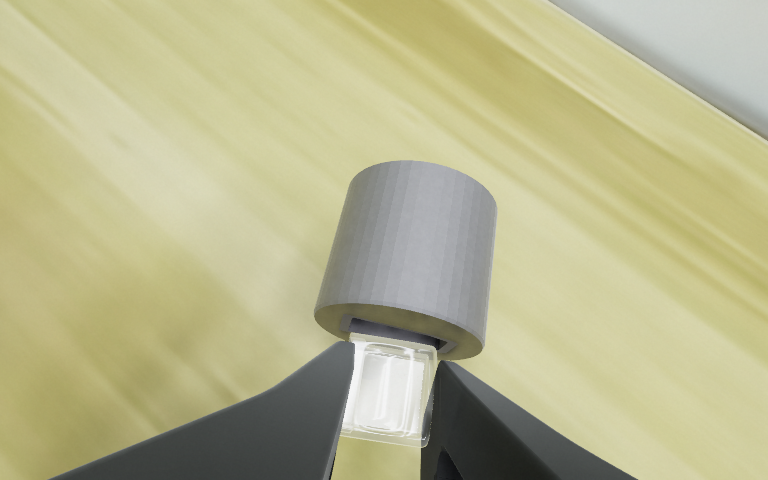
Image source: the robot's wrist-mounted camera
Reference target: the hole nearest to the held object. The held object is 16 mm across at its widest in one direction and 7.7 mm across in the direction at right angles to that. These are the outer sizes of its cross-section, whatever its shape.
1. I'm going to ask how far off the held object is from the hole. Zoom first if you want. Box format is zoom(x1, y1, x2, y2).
zoom(320, 280, 520, 480)
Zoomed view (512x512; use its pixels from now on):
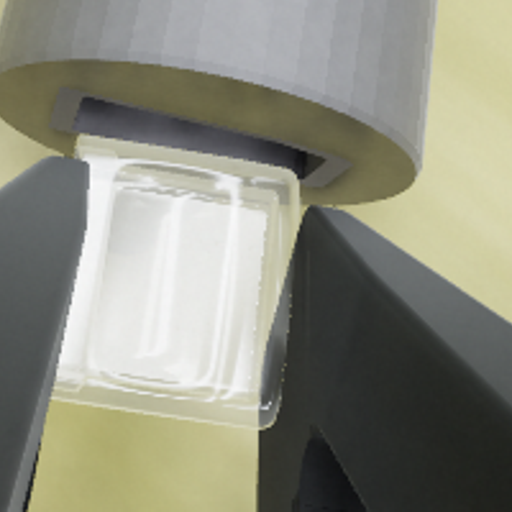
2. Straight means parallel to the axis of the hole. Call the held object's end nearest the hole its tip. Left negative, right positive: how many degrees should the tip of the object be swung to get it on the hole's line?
3°
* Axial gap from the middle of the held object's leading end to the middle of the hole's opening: 1.7 mm
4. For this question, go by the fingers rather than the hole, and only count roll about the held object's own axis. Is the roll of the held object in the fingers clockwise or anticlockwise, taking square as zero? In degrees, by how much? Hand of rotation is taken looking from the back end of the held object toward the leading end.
6 deg anticlockwise
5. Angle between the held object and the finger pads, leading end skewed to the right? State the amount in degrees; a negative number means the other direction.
-1
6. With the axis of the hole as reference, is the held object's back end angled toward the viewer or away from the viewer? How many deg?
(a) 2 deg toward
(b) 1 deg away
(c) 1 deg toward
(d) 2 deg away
d
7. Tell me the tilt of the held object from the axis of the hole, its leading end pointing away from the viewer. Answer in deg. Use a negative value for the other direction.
-2
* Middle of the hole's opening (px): (196, 142)
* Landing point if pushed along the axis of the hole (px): (192, 135)
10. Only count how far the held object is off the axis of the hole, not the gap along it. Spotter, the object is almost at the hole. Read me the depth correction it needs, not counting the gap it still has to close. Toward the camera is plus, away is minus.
-1.5 mm
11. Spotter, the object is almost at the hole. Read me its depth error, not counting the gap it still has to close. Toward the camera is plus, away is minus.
+1.5 mm
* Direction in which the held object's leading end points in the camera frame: [0.14, -0.89, 0.43]
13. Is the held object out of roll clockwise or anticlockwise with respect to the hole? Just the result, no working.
Anticlockwise
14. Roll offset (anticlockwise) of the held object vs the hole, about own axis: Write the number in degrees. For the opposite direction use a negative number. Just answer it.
7
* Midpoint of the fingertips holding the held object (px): (177, 265)
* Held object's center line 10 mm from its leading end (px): (168, 305)
